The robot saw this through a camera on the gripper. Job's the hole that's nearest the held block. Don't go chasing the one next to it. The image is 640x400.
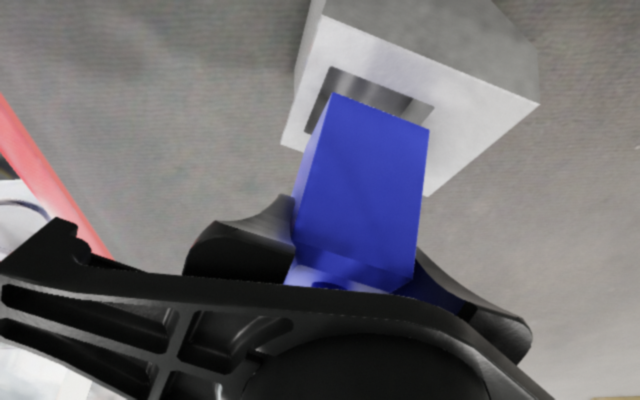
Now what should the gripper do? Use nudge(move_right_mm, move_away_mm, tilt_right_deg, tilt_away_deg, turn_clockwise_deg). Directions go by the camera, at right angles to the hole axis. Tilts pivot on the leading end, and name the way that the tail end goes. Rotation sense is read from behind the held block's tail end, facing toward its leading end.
nudge(-1.6, -7.1, 0, -1, -1)

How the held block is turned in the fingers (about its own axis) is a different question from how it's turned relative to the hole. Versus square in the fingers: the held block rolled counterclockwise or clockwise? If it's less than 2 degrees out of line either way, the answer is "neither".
neither

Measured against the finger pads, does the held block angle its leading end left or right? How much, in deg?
0 degrees
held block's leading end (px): (363, 136)
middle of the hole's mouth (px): (363, 120)
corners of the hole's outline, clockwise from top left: (330, 65), (435, 107), (388, 163), (303, 132)
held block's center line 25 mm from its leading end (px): (353, 180)
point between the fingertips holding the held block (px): (336, 229)
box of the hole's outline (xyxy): [303, 65, 435, 163]
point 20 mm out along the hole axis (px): (355, 155)
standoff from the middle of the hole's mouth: 3.5 mm
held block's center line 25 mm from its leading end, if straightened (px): (353, 180)
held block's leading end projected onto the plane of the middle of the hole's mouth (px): (364, 131)
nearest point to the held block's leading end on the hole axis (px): (361, 126)
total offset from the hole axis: 7.3 mm
